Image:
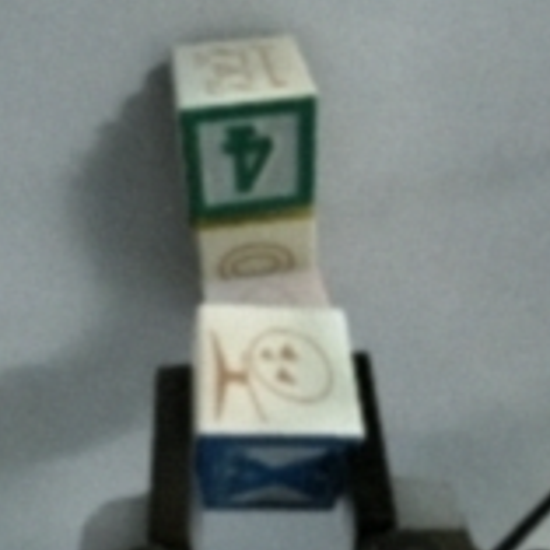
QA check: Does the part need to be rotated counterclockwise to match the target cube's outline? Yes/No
Yes
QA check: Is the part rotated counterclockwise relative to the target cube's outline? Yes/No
No
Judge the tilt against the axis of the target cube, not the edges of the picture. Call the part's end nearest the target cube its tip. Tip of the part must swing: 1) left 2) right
1
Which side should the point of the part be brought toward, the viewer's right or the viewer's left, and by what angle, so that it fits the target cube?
The viewer's left, 7.5°
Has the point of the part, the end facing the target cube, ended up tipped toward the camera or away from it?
Toward the camera
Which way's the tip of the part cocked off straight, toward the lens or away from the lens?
Toward
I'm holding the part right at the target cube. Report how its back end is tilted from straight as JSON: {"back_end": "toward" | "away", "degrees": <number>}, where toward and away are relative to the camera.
{"back_end": "away", "degrees": 3.7}
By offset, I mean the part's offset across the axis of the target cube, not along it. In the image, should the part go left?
No
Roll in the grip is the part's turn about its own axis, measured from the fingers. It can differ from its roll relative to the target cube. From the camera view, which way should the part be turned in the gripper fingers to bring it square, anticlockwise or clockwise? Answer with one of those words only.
anticlockwise
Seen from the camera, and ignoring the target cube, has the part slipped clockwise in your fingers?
Yes
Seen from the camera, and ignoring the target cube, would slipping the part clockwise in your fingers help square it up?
No
